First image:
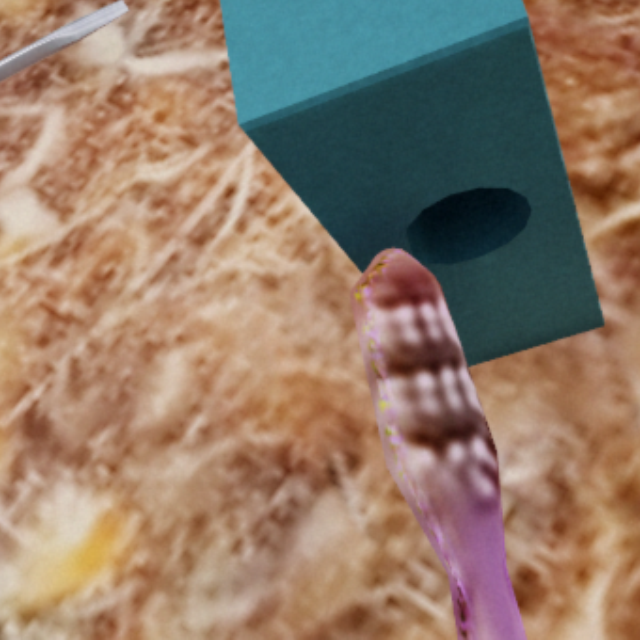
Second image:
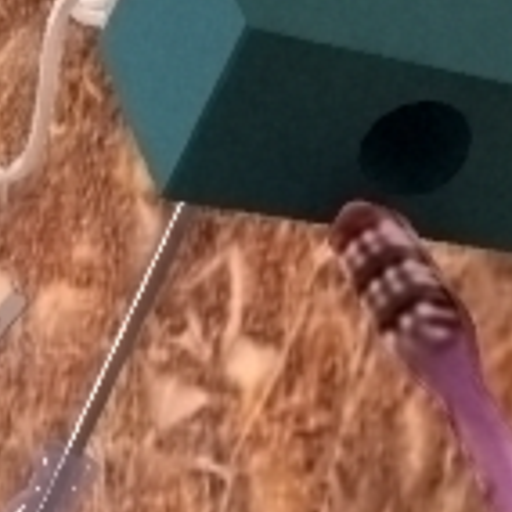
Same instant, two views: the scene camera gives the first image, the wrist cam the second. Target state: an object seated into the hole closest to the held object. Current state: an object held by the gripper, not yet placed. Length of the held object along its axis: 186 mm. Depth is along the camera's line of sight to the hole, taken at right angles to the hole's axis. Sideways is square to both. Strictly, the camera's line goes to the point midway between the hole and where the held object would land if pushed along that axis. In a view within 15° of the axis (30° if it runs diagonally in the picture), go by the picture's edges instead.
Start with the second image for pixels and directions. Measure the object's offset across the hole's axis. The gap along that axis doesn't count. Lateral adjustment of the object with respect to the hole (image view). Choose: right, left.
Right

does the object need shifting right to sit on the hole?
yes

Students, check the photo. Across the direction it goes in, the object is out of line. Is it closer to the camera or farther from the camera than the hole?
Farther

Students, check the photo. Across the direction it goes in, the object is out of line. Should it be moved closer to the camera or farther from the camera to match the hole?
Closer

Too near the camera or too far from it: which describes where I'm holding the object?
Too far from it.
